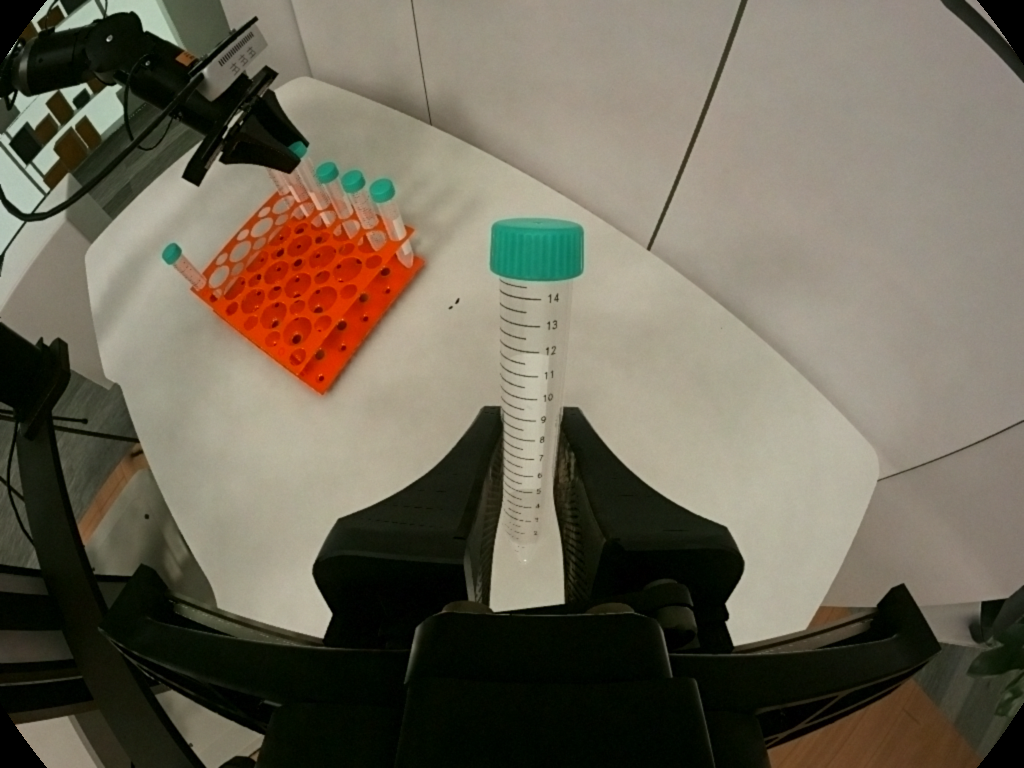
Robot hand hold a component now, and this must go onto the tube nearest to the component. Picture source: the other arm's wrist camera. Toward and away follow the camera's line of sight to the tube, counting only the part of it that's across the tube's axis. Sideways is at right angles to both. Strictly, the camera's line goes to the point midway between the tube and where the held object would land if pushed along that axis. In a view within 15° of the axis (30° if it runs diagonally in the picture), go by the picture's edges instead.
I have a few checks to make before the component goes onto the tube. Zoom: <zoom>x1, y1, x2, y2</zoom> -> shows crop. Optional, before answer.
<zoom>260, 120, 360, 220</zoom>
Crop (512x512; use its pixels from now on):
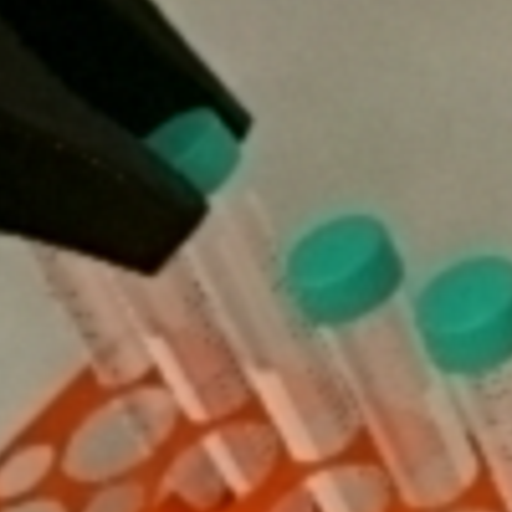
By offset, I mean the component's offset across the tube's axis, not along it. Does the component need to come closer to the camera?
Yes.
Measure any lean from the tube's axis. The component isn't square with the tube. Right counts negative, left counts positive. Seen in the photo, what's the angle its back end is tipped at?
7.7°
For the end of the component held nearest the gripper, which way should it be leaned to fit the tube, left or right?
right
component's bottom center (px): (195, 180)
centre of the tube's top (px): (218, 216)
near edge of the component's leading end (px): (204, 201)
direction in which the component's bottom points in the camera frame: [0.17, 0.35, 0.92]
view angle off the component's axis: 65.6°
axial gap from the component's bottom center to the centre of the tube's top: 7.6 mm
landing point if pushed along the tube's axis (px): (209, 209)
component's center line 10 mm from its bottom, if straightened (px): (176, 142)
